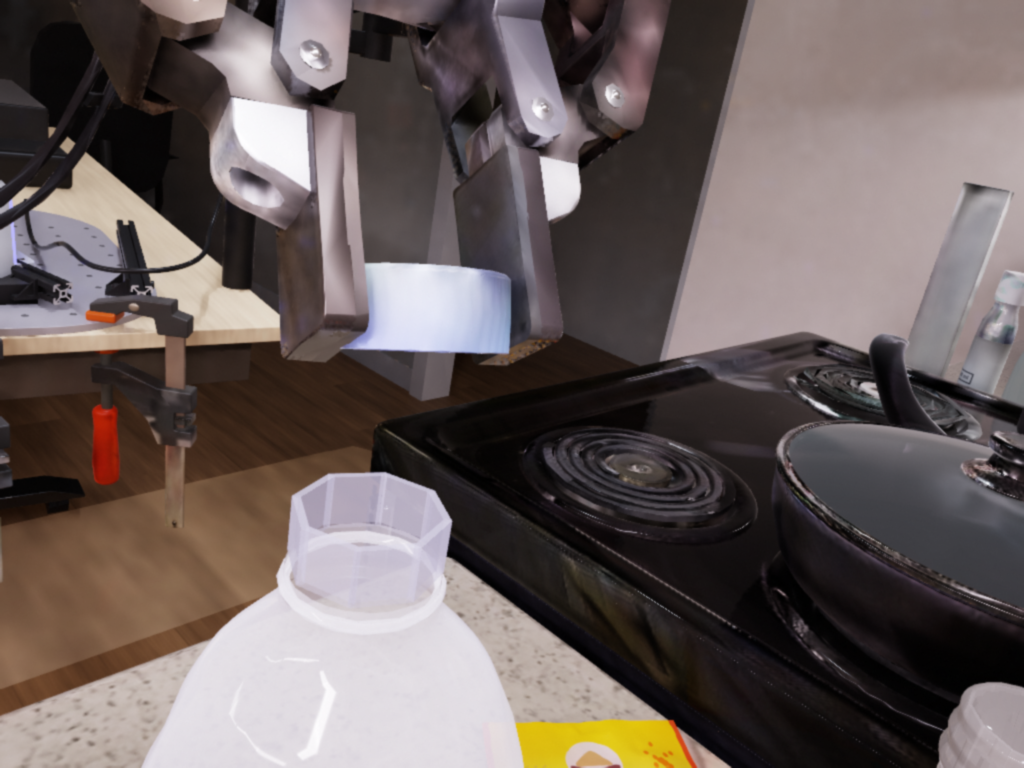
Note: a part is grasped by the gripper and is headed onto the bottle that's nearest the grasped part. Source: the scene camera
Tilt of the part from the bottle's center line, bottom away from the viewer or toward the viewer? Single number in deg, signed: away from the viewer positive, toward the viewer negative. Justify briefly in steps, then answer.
If it were straight, the part would be seen about 71° from end-on
It's seen about 90° from end-on
Its rear end leans 90 - 71 = 19° away from the viewer, so its bottom points toward the viewer
Answer: -19
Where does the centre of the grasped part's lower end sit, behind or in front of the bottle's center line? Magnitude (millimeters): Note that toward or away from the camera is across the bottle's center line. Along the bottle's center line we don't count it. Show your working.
Bottom at [416, 351], bottle at [372, 508]
Gap along the axis ≈ 24.8 mm
Pushed straight on, it lands at [399, 473]
Its miss has a component of 37.1 px away from the viewer
Scale that way ≈ 2.67 px/mm
Offset = 37.1 / 2.67 = 13.9 mm
Answer: behind, 13.9 mm
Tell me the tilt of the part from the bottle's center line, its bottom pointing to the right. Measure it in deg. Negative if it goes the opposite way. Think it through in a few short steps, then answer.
Bottom at [416, 351]
10 mm back along its center line: [418, 295]
If it were straight, that would be at [423, 297]
The difference has a component of 5.6 px to the left
At about 5.7 px/mm, that's 5.6 / 5.7 = 1.0 mm
Its rear end leans asin(1.0 / 10) = 6° that way, so its bottom points to the right
Answer: 6
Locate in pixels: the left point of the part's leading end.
[321, 347]
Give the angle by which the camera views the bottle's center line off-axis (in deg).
60 degrees
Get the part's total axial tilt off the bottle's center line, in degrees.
19 degrees
